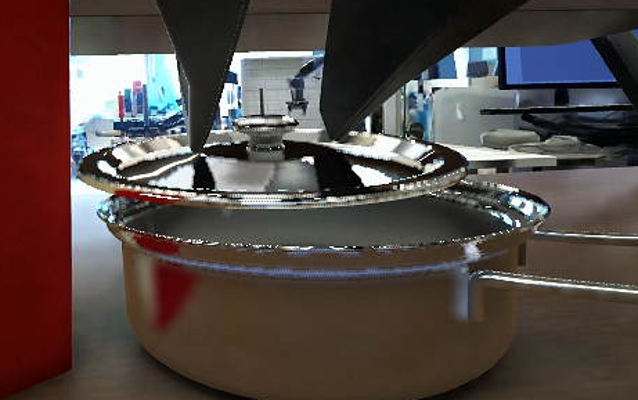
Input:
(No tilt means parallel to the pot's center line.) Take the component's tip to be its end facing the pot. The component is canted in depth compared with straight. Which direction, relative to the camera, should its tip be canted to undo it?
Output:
Toward the camera

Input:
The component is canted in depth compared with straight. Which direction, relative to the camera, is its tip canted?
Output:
Away from the camera

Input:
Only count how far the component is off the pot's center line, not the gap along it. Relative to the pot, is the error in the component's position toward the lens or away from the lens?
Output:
Away from the lens

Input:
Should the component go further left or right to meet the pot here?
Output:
right

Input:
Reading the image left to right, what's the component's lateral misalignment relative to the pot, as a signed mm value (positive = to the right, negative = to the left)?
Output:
-10.0 mm
